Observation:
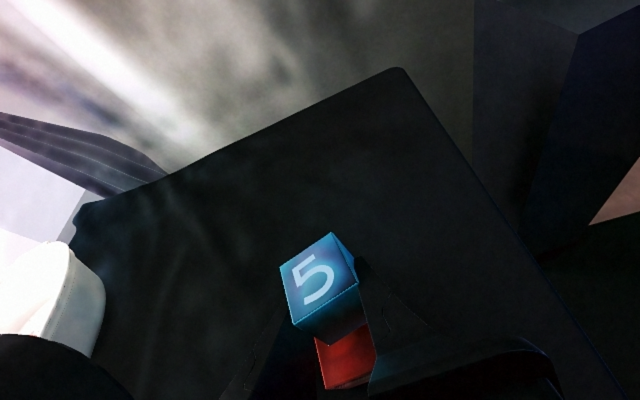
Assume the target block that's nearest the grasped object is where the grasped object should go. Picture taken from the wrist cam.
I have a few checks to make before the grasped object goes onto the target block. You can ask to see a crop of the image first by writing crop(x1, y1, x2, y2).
crop(170, 100, 470, 400)
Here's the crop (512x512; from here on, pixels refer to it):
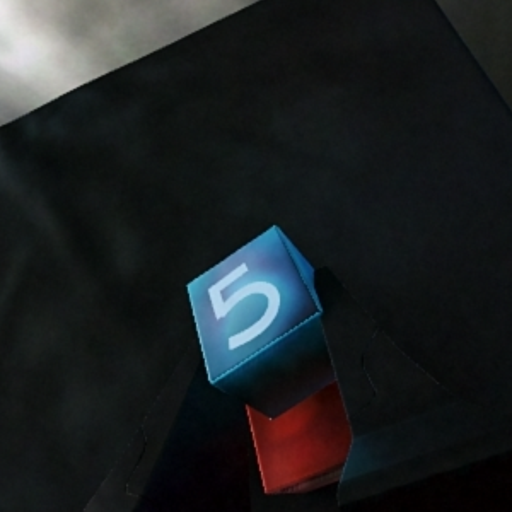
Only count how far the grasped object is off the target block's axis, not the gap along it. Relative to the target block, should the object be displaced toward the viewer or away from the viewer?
Toward the viewer
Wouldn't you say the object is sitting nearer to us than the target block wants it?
No
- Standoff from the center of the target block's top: 5.5 mm
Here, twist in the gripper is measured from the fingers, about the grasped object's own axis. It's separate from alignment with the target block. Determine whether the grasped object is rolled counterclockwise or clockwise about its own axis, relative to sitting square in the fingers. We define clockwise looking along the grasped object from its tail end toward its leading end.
Counterclockwise
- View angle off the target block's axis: 21 degrees
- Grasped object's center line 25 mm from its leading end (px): (255, 304)
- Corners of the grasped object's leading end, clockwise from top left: (241, 328), (320, 276), (368, 360), (272, 421)
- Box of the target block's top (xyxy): [238, 338, 371, 496]
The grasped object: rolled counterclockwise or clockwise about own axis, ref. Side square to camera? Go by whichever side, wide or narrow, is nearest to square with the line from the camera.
Clockwise
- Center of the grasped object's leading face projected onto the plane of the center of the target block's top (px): (304, 347)
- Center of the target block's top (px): (298, 412)
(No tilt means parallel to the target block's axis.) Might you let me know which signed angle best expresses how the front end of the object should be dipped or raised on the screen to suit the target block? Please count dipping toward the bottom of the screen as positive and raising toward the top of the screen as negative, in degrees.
-5°
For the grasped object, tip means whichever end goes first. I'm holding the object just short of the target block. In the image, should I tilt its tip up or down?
Up
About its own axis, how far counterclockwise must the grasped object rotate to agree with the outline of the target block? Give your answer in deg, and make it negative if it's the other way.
-9
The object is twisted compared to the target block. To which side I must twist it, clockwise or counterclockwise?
Clockwise
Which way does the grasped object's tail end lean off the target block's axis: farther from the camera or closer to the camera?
Farther
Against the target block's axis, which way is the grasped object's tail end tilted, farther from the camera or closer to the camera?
Farther
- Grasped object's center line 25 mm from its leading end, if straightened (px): (262, 318)
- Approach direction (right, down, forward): [0.42, 0.52, 0.74]
